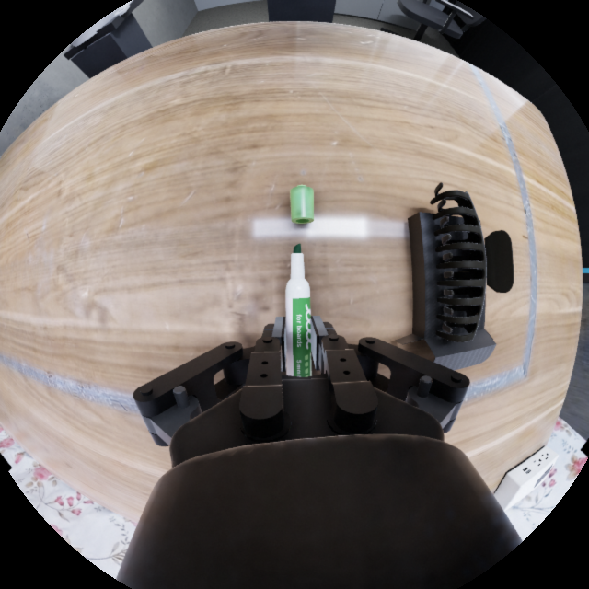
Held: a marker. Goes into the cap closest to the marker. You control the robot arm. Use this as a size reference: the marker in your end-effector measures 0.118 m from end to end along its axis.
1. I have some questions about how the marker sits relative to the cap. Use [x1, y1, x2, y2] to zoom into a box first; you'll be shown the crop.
[220, 200, 340, 320]
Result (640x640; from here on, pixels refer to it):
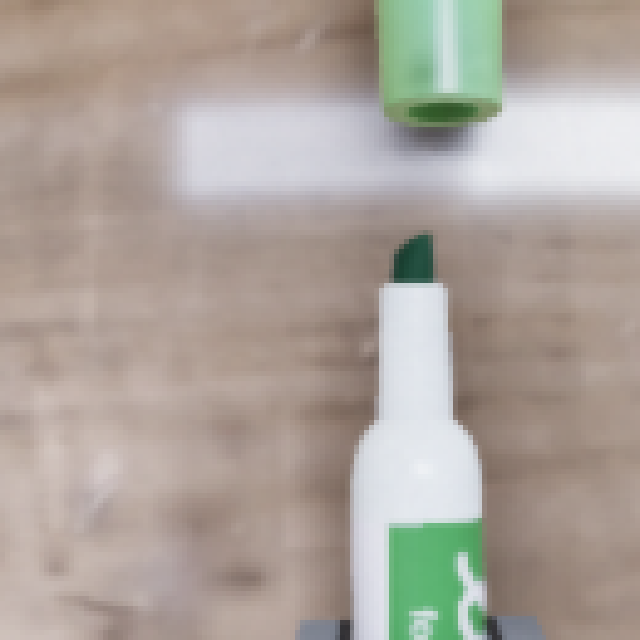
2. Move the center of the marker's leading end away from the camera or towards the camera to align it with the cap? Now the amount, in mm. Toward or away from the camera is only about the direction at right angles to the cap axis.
Hard to tell from this view: probably between 2.0 mm away and 13.0 mm away. I'd look again from closer, or from another side.
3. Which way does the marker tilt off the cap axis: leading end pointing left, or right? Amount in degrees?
right, 0.2°
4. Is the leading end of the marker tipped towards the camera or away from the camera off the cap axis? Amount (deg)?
towards, 3.4°
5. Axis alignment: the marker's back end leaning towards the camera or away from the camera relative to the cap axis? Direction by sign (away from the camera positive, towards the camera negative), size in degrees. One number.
3.4
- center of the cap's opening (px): (442, 112)
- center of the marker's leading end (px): (418, 232)
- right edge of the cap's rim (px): (479, 111)
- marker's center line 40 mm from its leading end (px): (424, 555)
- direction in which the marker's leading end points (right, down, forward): [-0.02, -1.00, -0.10]
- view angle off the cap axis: 74.0°
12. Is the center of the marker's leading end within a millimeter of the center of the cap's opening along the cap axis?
no
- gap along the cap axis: 17.4 mm
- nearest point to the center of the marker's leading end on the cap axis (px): (446, 241)
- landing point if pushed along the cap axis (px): (415, 97)
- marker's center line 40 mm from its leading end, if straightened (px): (425, 557)
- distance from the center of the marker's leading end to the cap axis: 7.8 mm
